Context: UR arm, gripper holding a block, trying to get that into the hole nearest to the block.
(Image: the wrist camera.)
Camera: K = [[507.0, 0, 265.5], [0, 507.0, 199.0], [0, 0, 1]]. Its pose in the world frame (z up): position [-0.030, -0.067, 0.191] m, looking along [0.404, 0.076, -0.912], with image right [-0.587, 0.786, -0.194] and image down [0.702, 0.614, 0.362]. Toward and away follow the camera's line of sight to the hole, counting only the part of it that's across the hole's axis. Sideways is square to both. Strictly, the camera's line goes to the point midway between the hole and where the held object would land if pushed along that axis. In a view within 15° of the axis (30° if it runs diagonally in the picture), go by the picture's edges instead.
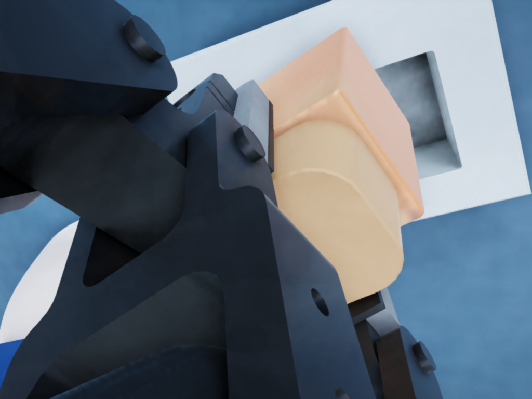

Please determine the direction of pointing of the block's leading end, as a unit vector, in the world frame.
[-0.15, -0.16, -0.98]

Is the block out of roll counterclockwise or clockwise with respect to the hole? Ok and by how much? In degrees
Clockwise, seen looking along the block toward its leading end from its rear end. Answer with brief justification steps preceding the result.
Across its leading end, its midline runs from (243, 94) to (310, 180)
Matched to the hole, that would run from (256, 88) to (297, 185)
So it's rolled about 15° counterclockwise
So: 15° counterclockwise

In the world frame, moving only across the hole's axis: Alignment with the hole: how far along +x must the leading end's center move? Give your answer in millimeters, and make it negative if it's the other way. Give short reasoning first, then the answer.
Move right ≈ 15.6 mm, along [-0.26, 0.97, 0.00]
Move farther from the camera ≈ 0.0 mm, along [0.97, 0.26, 0.00]
x: 15.6 × -0.26 + 0.0 × 0.97 = -4.1 mm
So: -4.1

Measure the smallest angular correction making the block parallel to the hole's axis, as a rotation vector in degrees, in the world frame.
[9, -9, 0]

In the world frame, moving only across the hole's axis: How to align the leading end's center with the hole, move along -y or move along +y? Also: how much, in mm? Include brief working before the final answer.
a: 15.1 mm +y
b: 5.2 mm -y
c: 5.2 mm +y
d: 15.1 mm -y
Move right ≈ 15.6 mm, along [-0.26, 0.97, 0.00]
Move farther from the camera ≈ 0.0 mm, along [0.97, 0.26, 0.00]
y: 15.6 × 0.97 + 0.0 × 0.26 = 15.1 mm
So: a

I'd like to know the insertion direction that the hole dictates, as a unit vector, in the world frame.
[0.00, 0.00, -1.00]

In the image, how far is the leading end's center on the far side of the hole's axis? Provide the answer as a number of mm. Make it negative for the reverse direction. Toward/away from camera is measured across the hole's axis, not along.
0.0

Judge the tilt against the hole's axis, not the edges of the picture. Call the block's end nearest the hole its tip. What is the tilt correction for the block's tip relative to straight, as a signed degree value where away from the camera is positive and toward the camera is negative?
+11°

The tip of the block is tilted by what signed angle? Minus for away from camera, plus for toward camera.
+11°

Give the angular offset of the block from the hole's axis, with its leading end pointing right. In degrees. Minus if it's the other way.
-7

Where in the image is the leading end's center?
(278, 139)

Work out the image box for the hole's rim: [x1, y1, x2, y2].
[216, 49, 462, 221]

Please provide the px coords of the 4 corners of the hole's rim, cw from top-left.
(216, 121), (433, 49), (462, 168), (255, 221)

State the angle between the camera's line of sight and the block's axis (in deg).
28

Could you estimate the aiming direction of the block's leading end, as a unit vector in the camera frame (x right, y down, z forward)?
[0.15, -0.56, 0.82]

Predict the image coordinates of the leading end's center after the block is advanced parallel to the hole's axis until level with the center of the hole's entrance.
(289, 122)

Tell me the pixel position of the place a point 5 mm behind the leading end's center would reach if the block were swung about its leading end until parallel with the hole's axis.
(274, 144)
